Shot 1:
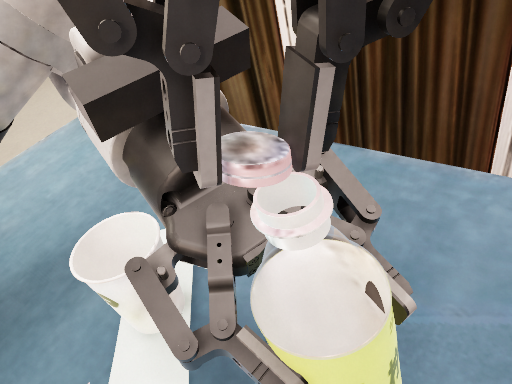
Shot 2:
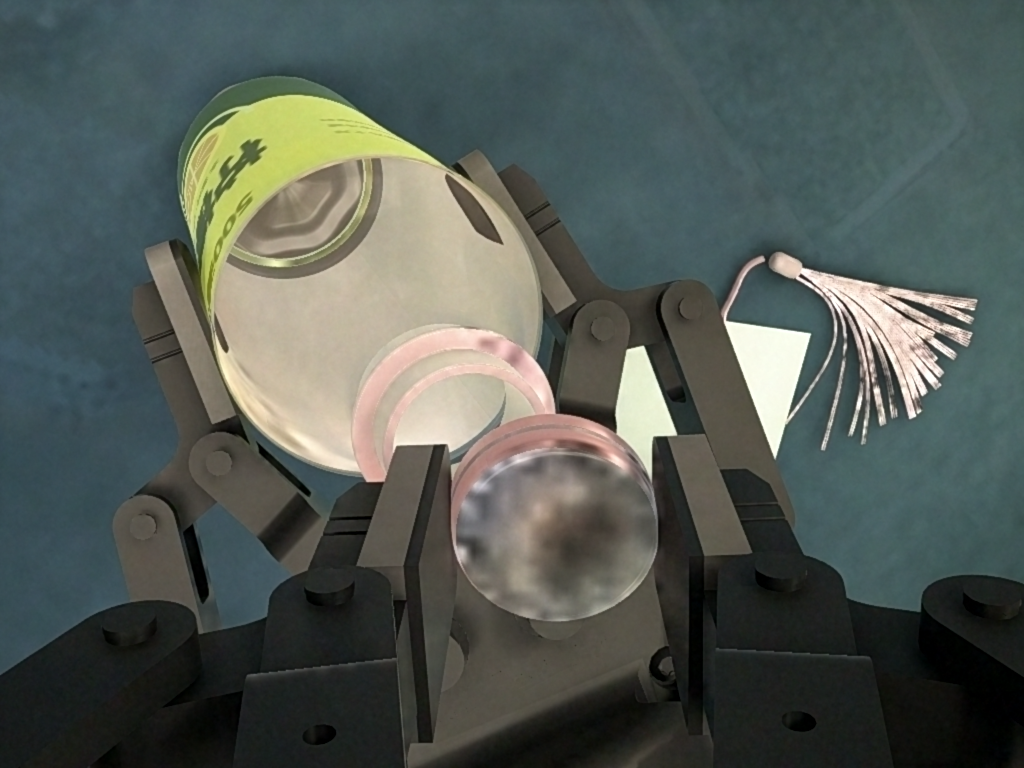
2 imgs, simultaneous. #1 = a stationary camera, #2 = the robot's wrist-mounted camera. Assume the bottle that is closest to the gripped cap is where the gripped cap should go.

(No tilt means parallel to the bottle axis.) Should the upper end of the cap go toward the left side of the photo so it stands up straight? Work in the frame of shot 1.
Yes
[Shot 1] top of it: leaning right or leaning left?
right
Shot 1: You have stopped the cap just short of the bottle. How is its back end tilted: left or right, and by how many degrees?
Right, 14°
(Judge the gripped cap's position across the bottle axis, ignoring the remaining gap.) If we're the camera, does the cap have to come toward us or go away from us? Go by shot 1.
toward us
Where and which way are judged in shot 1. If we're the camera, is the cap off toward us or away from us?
away from us
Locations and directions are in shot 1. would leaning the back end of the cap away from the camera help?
no
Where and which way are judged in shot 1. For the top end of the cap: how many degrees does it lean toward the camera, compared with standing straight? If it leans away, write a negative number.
-8°
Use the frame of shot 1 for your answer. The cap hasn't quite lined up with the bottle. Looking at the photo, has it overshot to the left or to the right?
It has overshot to the left.
